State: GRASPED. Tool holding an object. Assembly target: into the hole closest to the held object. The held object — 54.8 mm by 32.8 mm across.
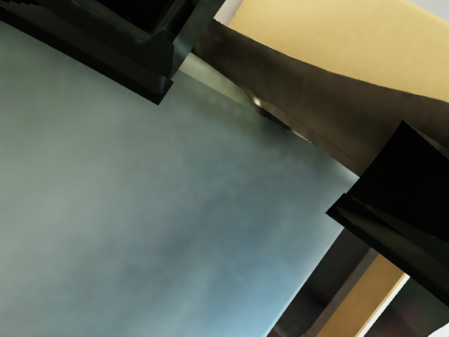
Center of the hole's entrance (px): (305, 222)
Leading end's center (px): (269, 237)
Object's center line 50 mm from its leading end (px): (41, 181)
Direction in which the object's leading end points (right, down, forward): [0.62, 0.37, 0.69]
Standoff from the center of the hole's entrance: 18 mm
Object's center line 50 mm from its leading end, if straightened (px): (58, 288)
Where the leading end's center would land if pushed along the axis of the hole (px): (303, 229)
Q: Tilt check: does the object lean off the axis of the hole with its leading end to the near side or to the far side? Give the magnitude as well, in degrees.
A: Near side, 8.4°
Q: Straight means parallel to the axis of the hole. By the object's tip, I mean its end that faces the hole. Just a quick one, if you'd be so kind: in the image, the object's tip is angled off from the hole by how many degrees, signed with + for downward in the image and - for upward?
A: +17.1°
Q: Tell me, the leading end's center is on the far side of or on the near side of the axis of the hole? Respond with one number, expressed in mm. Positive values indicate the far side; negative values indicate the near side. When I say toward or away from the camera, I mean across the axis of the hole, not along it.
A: 1
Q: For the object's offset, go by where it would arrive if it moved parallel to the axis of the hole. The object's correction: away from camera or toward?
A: Toward the camera.
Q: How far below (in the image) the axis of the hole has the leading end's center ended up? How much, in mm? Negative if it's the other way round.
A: 2
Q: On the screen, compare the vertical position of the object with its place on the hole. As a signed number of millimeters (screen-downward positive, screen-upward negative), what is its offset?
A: +2 mm
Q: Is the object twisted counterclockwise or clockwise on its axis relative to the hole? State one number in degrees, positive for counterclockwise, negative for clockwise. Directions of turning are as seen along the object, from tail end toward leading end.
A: 2.5
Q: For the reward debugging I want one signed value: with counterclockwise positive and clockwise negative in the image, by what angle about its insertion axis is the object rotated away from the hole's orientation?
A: 2.5°
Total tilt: 19.0°
